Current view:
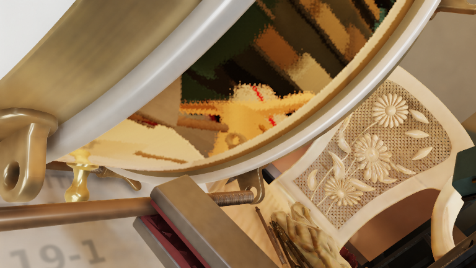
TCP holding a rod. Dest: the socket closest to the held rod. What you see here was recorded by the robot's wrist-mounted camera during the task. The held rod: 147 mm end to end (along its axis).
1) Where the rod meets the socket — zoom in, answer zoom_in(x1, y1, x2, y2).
zoom_in(200, 130, 300, 230)
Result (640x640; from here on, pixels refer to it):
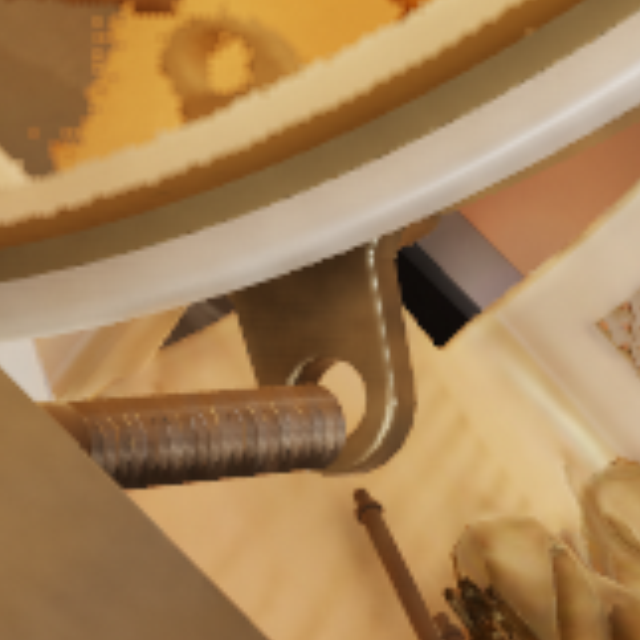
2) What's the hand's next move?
Swing the rod's back end 6° toward the top of the picture and 13° nearer to the camera, pivoting on its leading end. Shift the rod 2 mm toward the top of the picture and 6 mm further from the camera. Then guide it straight in.
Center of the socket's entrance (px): [327, 399]
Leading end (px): [321, 425]
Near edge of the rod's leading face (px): [353, 429]
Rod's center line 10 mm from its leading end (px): [227, 434]
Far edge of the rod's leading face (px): [290, 422]
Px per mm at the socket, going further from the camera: 10.8
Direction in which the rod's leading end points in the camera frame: [0.70, 0.08, 0.71]
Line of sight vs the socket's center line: 29°
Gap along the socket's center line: 12 mm
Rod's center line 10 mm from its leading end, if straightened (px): [253, 421]
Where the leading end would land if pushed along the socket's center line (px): [393, 429]
